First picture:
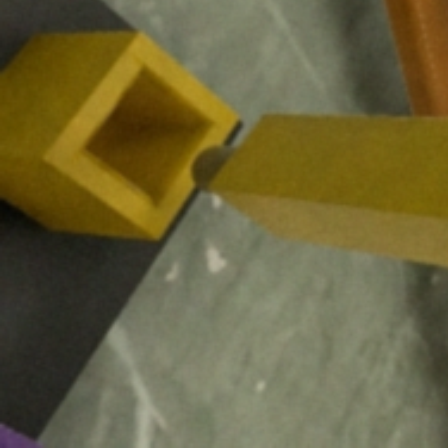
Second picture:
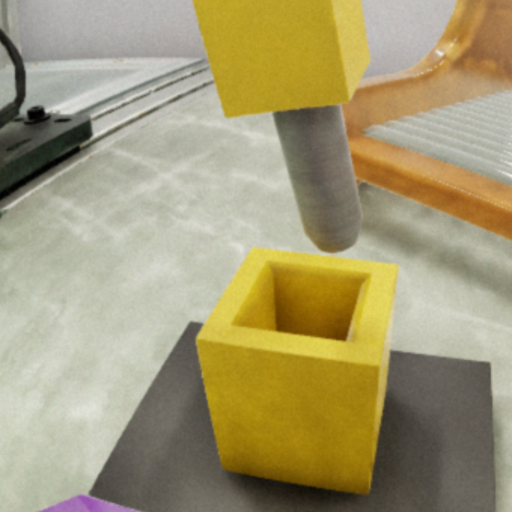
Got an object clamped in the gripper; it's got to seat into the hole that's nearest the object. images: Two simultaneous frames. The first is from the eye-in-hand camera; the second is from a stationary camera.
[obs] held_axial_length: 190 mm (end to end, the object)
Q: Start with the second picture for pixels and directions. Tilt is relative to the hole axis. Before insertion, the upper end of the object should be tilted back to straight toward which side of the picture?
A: Right

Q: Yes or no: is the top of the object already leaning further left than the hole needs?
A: yes

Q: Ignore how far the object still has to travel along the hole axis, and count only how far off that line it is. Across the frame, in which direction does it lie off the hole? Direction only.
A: right

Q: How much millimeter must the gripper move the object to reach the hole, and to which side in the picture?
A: 4 mm to the left

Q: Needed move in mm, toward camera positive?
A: -4 mm

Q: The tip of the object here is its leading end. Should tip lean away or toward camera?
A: toward

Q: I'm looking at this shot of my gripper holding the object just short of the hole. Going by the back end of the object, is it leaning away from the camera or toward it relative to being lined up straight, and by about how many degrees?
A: Toward the camera, 6°
